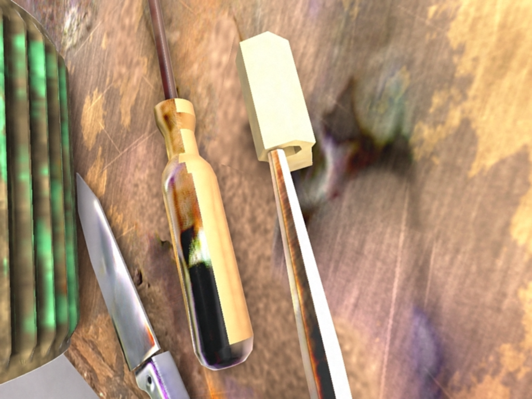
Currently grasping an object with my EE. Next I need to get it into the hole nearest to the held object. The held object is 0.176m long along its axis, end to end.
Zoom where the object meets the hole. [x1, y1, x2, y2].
[220, 110, 340, 230]
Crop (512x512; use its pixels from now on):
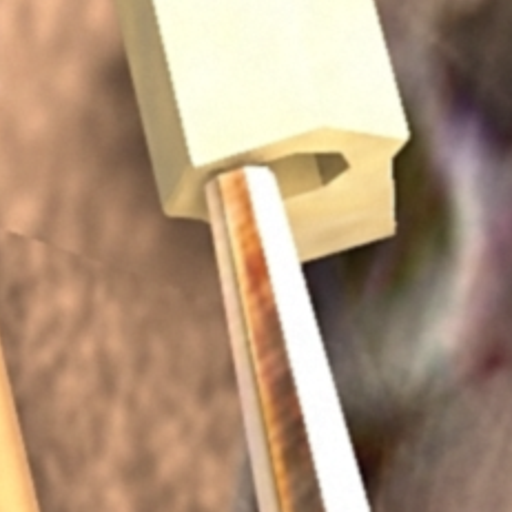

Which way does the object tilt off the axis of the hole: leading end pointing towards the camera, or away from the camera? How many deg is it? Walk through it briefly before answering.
Leading end at x=239, y=179
20 mm back along its center line: x=291, y=409
If it were straight, that would be at x=295, y=407
The difference has a component of 1.0 px away from the camera
At about 2.21 px/mm, that's 1.0 / 2.21 = 0.5 mm
Its rear end leans asin(0.5 / 20) = 1° that way, so its leading end points towards the camera
So: Towards, 1°

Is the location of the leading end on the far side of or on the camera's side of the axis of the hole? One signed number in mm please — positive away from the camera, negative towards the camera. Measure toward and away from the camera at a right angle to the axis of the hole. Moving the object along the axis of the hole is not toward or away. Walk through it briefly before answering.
Leading end at x=239, y=179, hole at x=285, y=178
Gap along the axis ≈ 1.0 mm
Pushed straight in, it lands at x=236, y=168
Its miss has a component of 21.9 px towards the camera
Scale that way ≈ 3.83 px/mm
Offset = 21.9 / 3.83 = 5.7 mm
So: -5.7

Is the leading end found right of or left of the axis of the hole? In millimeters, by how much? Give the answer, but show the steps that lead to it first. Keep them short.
Leading end at x=239, y=179, hole at x=285, y=178
Gap along the axis ≈ 1.0 mm
Pushed straight in, it lands at x=236, y=168
Its miss has a component of 44.5 px left
Scale that way ≈ 11.7 px/mm
Offset = 44.5 / 11.7 = 3.8 mm
So: Left, 3.8 mm

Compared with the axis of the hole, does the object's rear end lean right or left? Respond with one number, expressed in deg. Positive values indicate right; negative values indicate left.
-1
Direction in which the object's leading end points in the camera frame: [-0.21, -0.96, 0.19]
